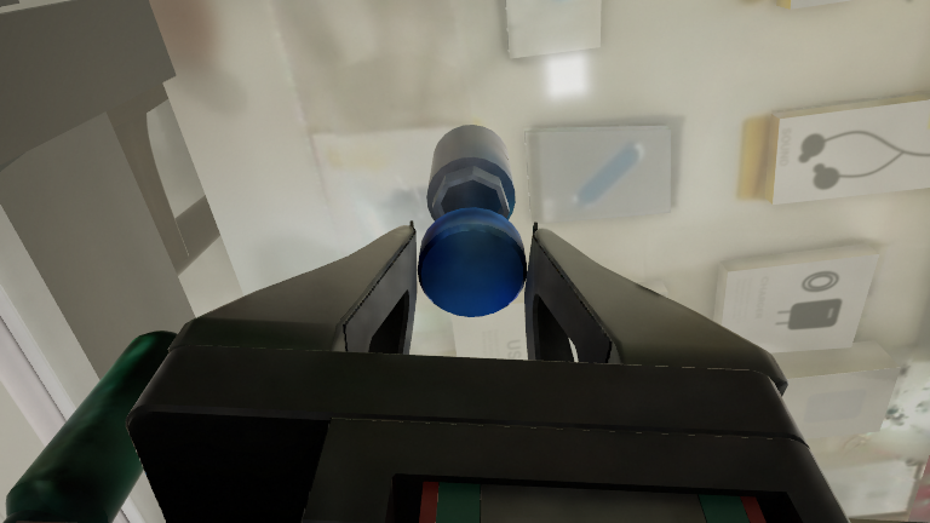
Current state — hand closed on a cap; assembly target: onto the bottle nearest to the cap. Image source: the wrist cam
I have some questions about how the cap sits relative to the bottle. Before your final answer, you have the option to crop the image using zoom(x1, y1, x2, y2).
zoom(370, 150, 570, 350)
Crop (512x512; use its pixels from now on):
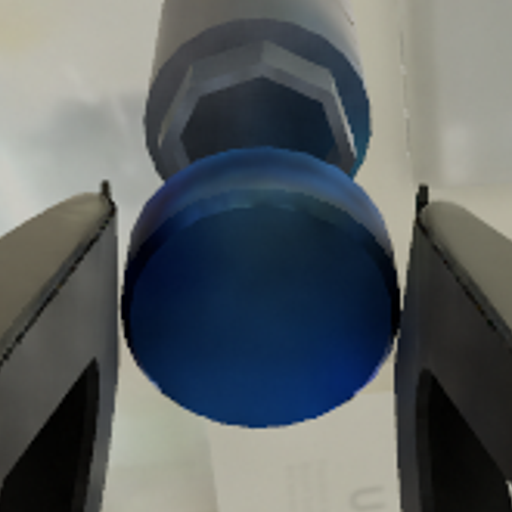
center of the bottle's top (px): [257, 155]
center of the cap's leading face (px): [259, 268]
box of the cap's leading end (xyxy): [125, 146, 393, 379]
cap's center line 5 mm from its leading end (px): [260, 294]
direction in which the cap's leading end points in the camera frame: [0.00, -0.51, 0.86]
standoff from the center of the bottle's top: 18 mm
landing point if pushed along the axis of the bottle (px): [259, 189]
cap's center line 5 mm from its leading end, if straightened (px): [259, 293]
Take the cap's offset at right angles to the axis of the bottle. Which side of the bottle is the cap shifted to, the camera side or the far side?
The far side, 4 mm.
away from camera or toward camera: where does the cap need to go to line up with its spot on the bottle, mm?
toward camera, 4 mm
